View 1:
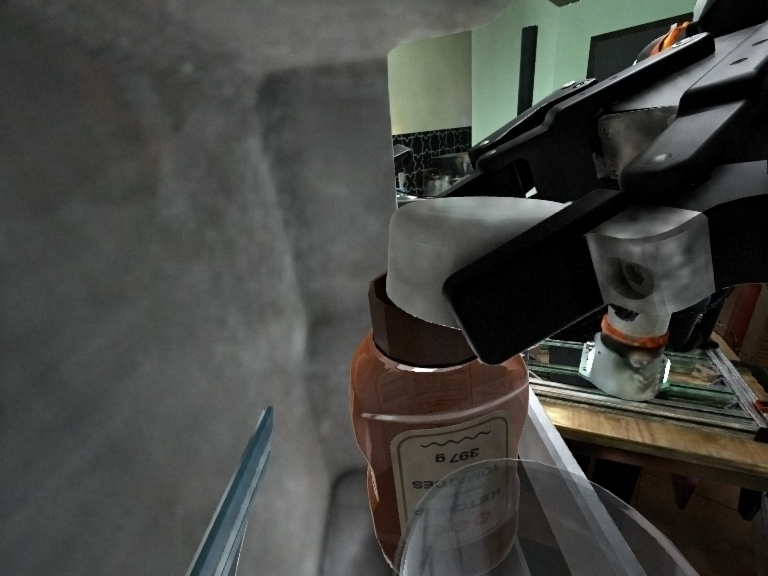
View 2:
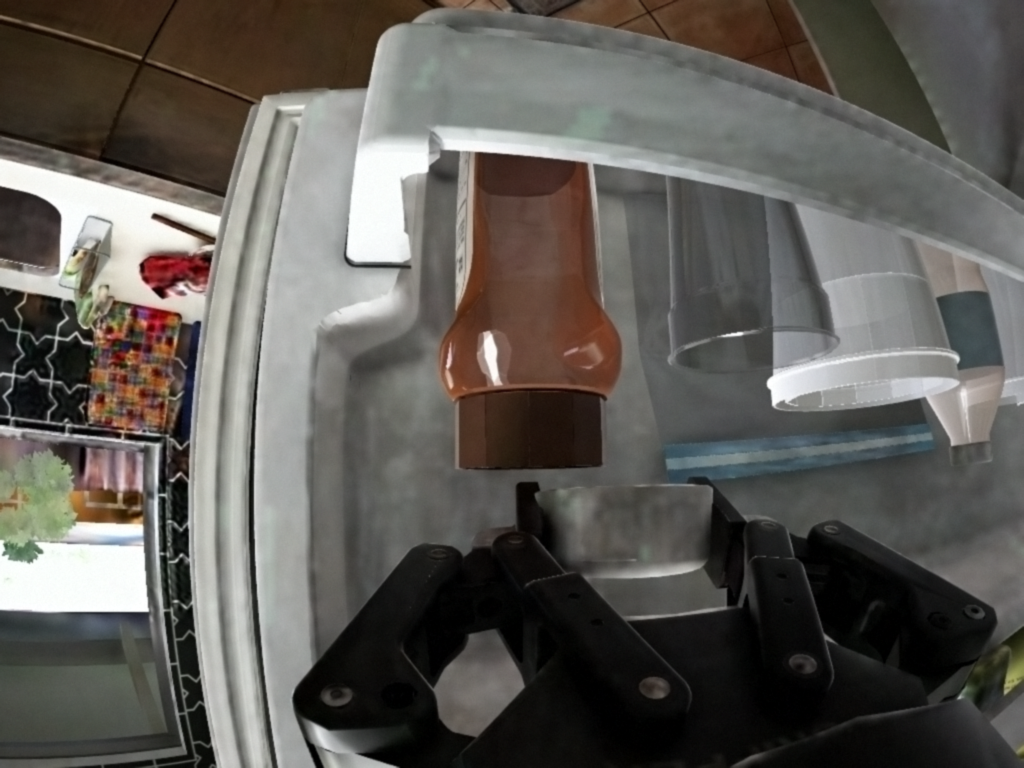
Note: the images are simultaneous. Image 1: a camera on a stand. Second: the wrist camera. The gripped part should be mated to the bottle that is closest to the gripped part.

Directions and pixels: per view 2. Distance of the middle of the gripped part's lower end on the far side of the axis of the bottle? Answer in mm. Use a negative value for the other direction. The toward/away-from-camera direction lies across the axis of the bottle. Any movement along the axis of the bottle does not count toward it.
-3.1

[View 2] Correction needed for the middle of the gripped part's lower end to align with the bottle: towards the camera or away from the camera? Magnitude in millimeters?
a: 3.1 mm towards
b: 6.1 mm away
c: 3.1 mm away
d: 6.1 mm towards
c
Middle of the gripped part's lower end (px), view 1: x=477, y=288
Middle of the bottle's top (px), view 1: x=429, y=282
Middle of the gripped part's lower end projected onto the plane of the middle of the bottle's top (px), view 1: x=477, y=312
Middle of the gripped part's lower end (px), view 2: x=623, y=491
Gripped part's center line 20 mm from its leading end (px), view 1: x=483, y=221
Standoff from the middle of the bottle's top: 7.8 mm
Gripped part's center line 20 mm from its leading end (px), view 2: x=624, y=557

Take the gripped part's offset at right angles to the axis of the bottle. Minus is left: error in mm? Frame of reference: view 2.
28.5 mm

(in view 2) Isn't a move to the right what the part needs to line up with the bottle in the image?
No

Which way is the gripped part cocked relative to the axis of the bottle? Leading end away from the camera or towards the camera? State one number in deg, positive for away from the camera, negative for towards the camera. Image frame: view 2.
6
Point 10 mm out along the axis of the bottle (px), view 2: x=531, y=500
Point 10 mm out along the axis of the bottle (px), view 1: x=428, y=257
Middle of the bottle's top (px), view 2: x=530, y=468
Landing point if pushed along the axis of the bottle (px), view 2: x=623, y=465

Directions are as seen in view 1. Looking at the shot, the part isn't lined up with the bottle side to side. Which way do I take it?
Left

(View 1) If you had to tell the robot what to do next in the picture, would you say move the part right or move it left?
I'd say move it left.
